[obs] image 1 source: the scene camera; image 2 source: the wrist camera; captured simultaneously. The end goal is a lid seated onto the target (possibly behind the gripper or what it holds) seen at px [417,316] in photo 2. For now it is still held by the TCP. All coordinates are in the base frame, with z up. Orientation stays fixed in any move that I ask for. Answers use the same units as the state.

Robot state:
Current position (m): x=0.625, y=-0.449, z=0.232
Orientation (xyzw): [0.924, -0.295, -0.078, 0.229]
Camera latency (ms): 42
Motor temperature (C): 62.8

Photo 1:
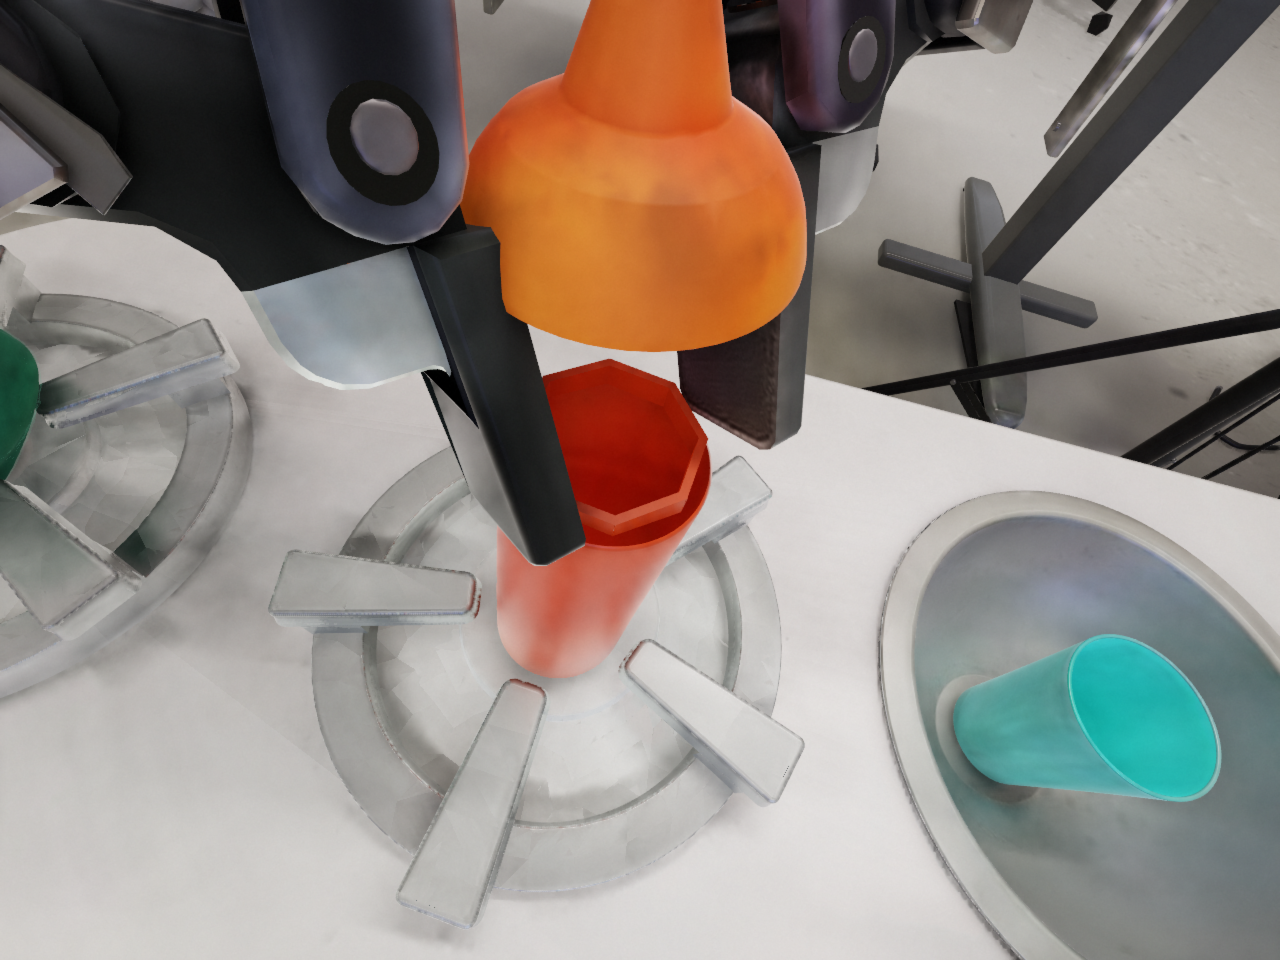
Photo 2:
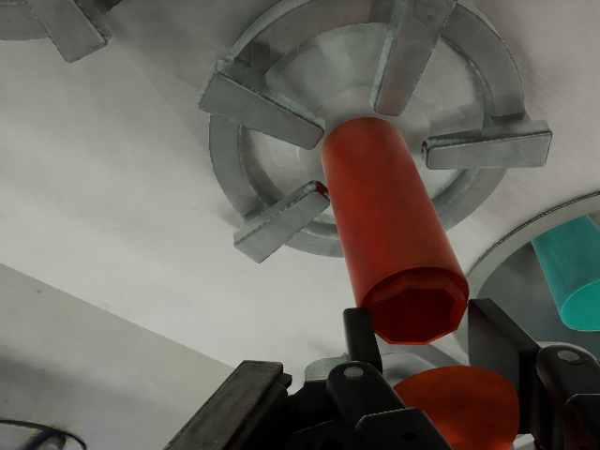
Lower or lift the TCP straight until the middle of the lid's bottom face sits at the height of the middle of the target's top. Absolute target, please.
x=0.625, y=-0.449, z=0.200

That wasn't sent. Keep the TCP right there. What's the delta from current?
x=0.000, y=0.000, z=0.000
